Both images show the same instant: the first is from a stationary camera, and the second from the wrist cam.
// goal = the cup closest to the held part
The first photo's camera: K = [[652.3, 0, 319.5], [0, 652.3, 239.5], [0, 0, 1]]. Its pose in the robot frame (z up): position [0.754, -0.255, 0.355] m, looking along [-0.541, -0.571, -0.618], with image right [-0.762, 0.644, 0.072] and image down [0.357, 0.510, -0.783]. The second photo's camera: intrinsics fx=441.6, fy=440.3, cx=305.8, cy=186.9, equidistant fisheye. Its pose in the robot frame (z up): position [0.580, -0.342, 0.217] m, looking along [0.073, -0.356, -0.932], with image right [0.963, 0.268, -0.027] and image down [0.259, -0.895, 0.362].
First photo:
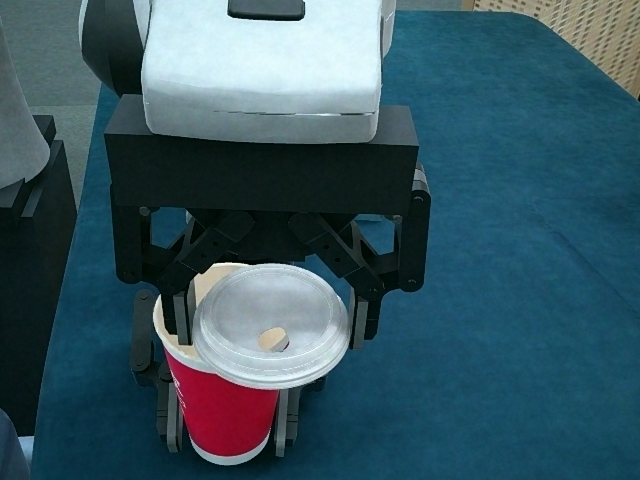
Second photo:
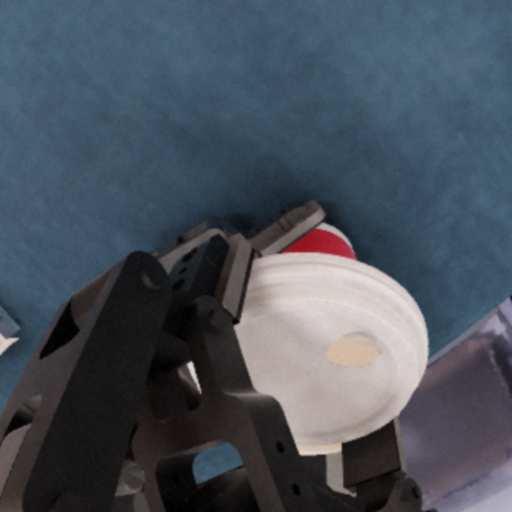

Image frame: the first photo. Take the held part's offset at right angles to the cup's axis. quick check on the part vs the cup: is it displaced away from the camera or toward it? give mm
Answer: toward the camera, 20 mm

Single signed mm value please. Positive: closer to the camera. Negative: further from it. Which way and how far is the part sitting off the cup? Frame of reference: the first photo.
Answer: 20
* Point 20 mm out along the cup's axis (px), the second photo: [304, 442]
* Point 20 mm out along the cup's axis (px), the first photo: [226, 281]
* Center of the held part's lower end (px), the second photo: [305, 355]

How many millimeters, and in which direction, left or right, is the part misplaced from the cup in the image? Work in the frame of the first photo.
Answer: 24 mm, right

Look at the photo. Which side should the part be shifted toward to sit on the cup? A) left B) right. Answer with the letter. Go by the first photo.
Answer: A
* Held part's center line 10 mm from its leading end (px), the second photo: [305, 376]
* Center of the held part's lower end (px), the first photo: [271, 327]
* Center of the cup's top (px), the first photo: [227, 308]
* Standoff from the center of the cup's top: 5 mm

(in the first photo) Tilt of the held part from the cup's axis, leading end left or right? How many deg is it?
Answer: Right, 1°
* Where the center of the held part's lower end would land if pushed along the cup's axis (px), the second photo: [306, 344]
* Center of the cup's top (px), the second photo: [305, 402]
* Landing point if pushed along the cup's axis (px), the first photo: [271, 334]
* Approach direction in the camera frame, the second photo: [0.03, -0.36, 0.93]
